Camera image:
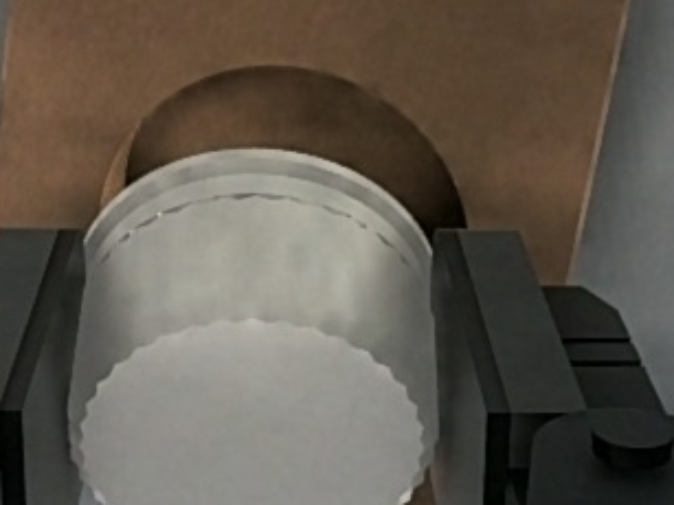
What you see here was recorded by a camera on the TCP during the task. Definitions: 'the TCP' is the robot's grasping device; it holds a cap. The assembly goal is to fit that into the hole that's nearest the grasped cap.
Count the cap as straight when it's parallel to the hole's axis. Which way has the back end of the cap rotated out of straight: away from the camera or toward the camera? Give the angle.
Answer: Away from the camera, 14°

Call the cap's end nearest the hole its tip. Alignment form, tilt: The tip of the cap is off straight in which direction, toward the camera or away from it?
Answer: The tip is off straight by 14° toward the camera.

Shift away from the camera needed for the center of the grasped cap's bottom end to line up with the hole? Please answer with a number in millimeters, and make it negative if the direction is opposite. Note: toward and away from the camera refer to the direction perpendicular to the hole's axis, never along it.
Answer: -0.4

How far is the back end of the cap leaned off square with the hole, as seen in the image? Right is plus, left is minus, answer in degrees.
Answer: 13°

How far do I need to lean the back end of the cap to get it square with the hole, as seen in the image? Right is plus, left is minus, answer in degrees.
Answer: -13°

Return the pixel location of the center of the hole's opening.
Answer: (282, 245)

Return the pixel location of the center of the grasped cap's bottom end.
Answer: (257, 296)

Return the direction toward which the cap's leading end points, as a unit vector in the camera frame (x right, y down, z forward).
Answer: [0.01, -0.57, 0.82]

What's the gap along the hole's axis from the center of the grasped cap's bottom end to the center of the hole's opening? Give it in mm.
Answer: 12.2 mm

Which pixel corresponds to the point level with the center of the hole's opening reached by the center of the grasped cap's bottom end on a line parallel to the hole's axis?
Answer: (277, 247)

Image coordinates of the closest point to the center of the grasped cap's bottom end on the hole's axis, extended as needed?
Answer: (263, 294)
